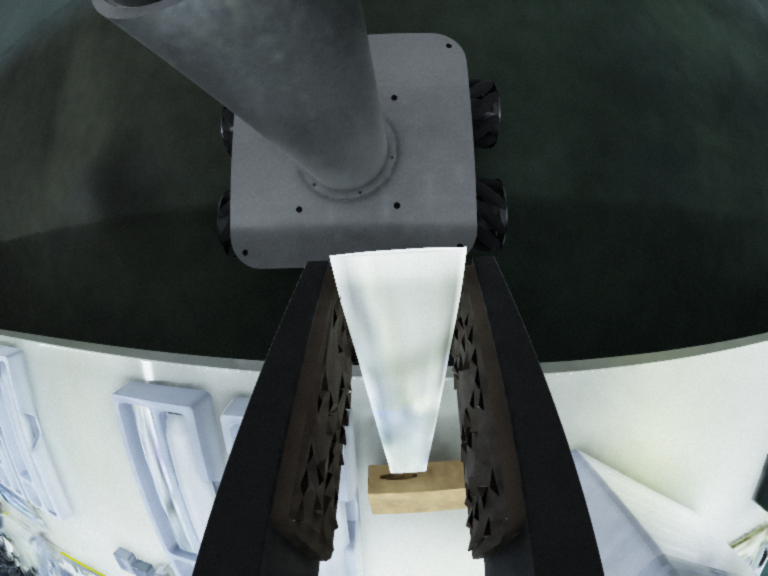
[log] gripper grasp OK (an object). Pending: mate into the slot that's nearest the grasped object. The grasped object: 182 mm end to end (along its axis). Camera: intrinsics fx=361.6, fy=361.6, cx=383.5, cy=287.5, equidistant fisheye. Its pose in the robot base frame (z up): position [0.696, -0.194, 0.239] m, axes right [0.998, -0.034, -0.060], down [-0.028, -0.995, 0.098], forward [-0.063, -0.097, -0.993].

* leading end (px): (408, 472)
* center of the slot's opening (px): (398, 476)
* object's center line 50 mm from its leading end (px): (407, 454)
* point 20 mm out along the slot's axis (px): (397, 461)
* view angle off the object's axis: 10.0°
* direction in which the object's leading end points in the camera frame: [0.07, 0.63, 0.77]
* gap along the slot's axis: 6.2 mm
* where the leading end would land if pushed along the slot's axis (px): (408, 476)
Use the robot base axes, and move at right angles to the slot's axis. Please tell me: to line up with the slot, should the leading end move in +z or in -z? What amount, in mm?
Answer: -z, 0.1 mm
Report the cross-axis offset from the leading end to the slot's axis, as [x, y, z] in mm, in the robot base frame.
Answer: [-6.0, 0.1, -0.1]
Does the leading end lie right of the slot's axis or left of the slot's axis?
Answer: right
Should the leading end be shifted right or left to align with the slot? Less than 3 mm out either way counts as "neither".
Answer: left
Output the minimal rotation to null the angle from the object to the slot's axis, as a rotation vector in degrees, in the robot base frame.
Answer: [-18, 0, 0]
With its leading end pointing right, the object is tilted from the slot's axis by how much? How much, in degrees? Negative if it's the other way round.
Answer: 0.9
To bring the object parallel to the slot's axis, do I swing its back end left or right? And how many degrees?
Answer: right, 0.9°
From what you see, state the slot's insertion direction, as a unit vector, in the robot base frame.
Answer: [0.00, -0.89, -0.46]
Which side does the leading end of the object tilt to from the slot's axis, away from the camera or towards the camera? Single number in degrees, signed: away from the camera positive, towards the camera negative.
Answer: 17.7
